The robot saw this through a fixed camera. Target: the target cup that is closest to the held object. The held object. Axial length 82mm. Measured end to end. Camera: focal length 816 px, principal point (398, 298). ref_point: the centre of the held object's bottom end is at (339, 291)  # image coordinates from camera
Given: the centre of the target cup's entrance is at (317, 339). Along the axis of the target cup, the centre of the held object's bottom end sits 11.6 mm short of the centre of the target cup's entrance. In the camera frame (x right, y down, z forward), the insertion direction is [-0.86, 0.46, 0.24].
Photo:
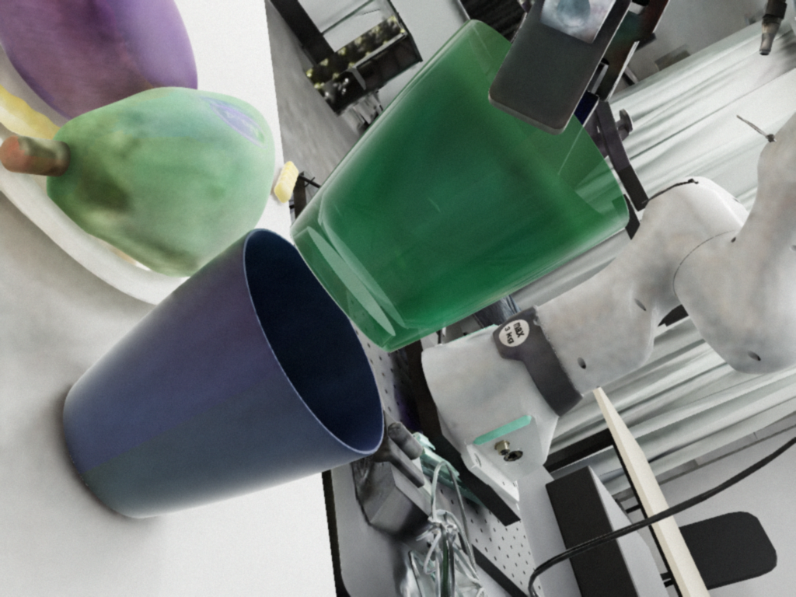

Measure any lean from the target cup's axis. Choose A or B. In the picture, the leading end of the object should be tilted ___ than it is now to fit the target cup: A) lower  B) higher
B
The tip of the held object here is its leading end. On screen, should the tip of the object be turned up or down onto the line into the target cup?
up
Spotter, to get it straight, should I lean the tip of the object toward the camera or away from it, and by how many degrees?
Away from the camera, 10.0°
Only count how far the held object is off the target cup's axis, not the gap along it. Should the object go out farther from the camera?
No
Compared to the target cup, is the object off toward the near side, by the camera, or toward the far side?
Toward the far side, 7 mm.
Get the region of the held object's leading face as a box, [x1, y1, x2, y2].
[286, 227, 389, 354]
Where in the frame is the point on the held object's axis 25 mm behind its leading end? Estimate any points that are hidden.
(401, 241)
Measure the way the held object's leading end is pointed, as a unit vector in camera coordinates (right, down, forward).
[-0.78, 0.62, 0.07]
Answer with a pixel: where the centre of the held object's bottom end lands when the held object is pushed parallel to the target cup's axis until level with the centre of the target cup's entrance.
(308, 307)
